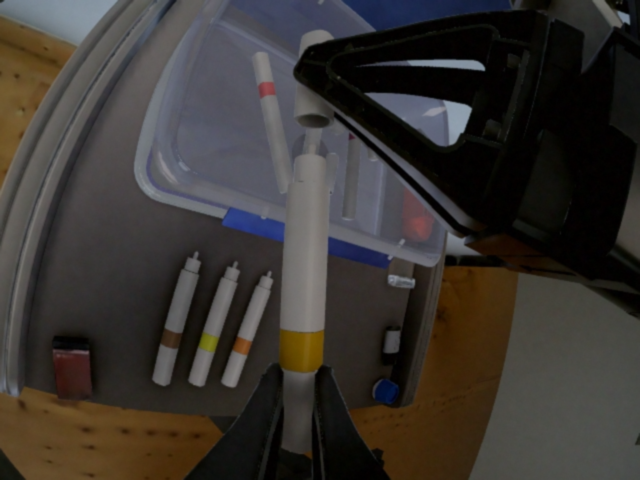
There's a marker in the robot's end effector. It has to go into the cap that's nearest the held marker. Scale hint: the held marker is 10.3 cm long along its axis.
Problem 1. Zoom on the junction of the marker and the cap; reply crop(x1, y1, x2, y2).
crop(220, 90, 410, 280)
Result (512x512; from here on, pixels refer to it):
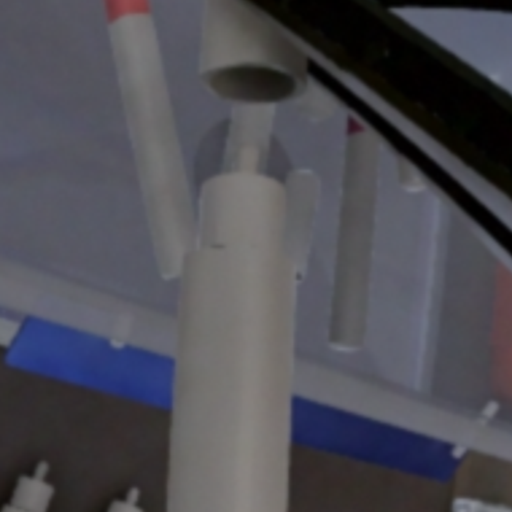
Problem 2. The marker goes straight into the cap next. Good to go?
No. Swing the marker's back end 4° away from the camera, pivoting on its leading end. Then guide it straight in.
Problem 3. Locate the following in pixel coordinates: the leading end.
(246,143)
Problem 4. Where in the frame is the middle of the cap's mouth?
(252,84)
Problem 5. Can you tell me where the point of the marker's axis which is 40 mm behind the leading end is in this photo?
(229,467)
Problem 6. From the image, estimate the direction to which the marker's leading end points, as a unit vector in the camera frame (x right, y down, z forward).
[0.04, -0.99, 0.12]
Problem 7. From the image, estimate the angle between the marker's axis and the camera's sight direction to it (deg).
65°
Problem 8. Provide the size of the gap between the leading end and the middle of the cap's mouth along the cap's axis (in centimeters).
0.80 cm
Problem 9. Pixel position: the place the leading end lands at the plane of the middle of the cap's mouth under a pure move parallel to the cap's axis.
(249,85)
